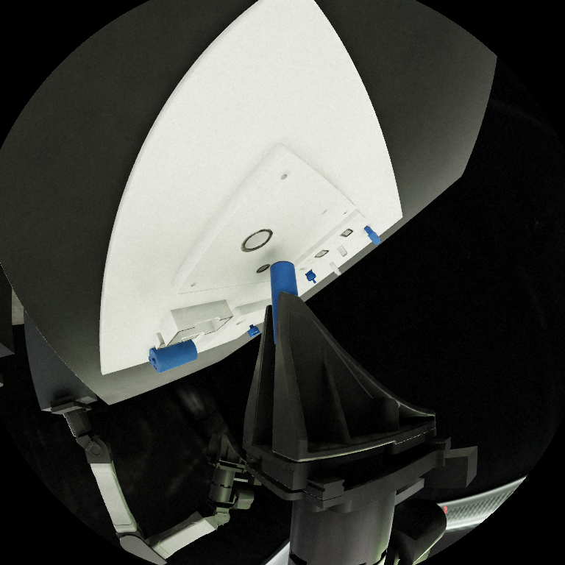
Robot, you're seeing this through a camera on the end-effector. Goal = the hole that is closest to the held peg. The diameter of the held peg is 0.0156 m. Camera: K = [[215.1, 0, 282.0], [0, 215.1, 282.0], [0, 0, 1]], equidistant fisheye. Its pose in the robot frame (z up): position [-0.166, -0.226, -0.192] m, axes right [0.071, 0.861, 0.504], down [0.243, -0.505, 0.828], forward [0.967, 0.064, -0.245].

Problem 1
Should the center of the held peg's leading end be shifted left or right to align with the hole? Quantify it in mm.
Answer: Left, 4.4 mm
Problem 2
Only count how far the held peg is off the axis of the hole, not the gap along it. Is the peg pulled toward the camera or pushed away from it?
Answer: pushed
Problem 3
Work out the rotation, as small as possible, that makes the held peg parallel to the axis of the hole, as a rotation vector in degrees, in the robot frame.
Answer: [-24, 16, 0]
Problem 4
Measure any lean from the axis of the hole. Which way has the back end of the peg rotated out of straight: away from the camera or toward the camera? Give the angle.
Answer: Toward the camera, 19°
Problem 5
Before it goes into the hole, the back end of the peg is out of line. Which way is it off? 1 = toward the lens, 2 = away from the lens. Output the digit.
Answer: 1
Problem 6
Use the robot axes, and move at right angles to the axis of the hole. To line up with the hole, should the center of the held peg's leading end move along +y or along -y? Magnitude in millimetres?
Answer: -y, 5.2 mm
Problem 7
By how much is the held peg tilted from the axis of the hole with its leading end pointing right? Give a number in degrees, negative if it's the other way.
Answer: 22
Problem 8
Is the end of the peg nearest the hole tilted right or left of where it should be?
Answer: right
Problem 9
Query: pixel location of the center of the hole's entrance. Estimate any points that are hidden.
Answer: [257, 240]
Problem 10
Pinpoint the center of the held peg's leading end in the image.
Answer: [282, 267]
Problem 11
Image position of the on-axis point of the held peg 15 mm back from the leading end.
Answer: [284, 288]
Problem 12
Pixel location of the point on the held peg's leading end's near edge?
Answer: [279, 260]
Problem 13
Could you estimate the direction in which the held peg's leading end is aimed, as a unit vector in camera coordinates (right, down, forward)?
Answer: [-0.08, -0.86, 0.50]
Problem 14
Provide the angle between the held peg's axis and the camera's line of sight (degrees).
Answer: 56°
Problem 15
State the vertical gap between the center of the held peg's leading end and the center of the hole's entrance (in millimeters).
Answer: 20.2 mm
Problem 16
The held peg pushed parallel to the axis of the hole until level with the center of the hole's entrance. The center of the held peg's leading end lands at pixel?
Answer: [266, 242]
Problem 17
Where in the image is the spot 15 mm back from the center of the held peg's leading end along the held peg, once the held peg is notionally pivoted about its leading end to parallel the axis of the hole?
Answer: [294, 287]
